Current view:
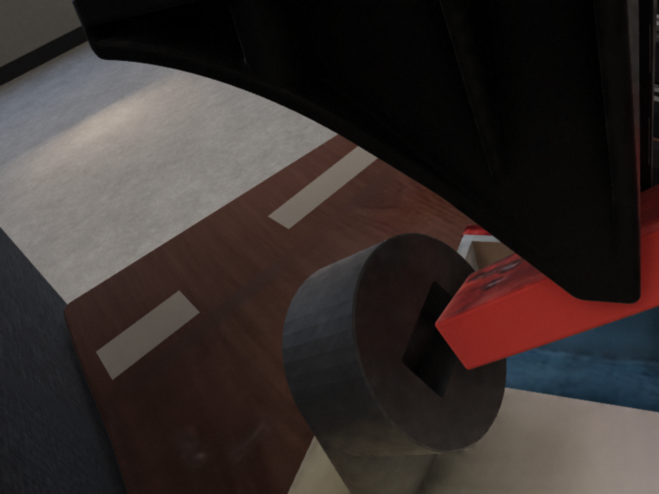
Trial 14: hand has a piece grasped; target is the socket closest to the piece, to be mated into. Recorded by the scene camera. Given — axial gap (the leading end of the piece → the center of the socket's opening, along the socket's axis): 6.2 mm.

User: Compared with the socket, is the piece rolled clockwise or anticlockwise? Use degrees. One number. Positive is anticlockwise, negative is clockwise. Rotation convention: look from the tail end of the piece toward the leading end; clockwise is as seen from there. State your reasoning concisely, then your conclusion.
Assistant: Across its leading end, its midline runs from (450, 297) to (483, 342)
Matched to the socket, that would run from (448, 302) to (485, 337)
So it's rolled about 17° clockwise
Final answer: -17
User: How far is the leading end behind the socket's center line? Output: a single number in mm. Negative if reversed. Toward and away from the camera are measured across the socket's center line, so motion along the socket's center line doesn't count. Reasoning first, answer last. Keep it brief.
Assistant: Leading end at (467, 320), socket at (438, 336)
Gap along the axis ≈ 6.2 mm
Pushed straight in, it lands at (449, 324)
Its miss has a component of 14.7 px away from the viewer
Scale that way ≈ 2.38 px/mm
Offset = 14.7 / 2.38 = 6.2 mm
Final answer: 6.2
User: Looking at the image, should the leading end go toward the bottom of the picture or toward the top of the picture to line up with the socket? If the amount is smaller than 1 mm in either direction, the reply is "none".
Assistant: down
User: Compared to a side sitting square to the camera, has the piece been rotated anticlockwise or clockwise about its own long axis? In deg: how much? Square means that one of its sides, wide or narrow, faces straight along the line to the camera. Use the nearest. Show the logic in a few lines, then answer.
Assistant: Across its leading end, its midline runs from (450, 297) to (483, 342)
Square to the camera, that would run from (455, 293) to (479, 347)
So it's rolled about 21° anticlockwise
Final answer: anticlockwise, 21°
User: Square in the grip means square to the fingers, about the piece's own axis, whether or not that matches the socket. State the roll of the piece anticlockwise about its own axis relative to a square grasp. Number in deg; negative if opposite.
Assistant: -5
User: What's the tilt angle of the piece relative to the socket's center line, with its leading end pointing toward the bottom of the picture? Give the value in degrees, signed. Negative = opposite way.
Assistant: 6
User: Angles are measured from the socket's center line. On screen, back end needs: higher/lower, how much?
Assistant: Lower, 6°
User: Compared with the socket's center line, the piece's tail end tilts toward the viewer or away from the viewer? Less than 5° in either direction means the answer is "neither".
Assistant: neither
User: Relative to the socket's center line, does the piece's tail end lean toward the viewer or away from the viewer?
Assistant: away
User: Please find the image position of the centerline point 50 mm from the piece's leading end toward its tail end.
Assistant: (647, 246)
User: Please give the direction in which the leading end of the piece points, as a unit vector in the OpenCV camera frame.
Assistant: [-0.62, 0.40, 0.67]
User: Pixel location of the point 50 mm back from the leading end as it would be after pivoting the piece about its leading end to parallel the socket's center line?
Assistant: (652, 272)
